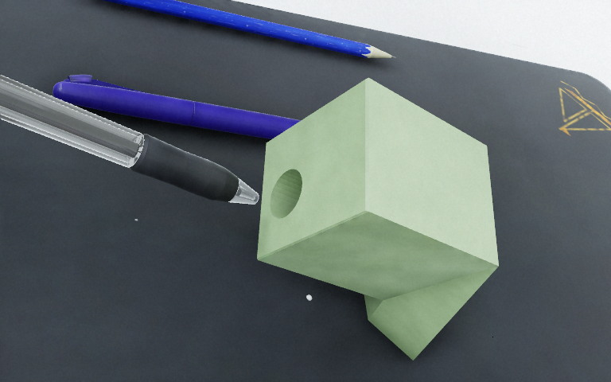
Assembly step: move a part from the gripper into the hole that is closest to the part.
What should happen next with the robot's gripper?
Move the part 5 mm up in the image and 6 mm closer to the camera. Then slide it straight in.
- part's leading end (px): (255, 199)
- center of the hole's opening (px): (285, 193)
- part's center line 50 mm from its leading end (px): (100, 136)
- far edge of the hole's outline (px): (273, 189)
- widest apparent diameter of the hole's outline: 52 px
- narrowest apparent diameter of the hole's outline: 28 px
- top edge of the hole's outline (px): (295, 169)
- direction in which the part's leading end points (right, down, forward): [0.77, 0.33, 0.55]
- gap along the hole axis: 5 mm
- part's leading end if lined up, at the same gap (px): (271, 188)
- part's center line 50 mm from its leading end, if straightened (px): (99, 138)
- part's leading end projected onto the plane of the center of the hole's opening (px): (269, 204)
